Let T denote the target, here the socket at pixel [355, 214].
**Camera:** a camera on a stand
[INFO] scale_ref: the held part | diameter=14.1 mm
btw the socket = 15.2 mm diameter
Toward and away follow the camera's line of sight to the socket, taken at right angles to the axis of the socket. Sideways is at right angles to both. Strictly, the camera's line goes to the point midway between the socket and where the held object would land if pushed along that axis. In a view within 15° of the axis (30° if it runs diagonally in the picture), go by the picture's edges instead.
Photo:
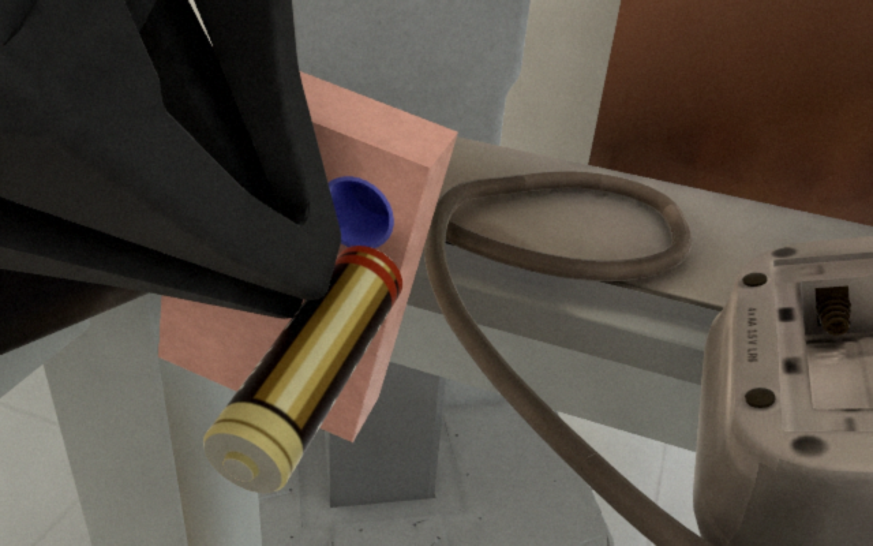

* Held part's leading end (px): (370, 273)
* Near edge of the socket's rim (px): (373, 190)
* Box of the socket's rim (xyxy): [321, 180, 389, 246]
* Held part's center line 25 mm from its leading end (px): (313, 357)
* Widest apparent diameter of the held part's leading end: 72 px
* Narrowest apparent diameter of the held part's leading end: 51 px
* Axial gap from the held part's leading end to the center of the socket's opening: 13.2 mm
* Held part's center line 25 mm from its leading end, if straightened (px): (316, 347)
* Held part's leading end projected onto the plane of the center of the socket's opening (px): (394, 241)
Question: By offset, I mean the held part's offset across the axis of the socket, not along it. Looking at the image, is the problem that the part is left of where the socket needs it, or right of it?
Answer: It's right of it.
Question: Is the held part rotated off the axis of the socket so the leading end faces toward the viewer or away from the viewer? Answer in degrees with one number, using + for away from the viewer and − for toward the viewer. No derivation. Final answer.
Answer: -6
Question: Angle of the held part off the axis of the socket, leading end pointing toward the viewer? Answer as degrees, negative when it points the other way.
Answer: 6
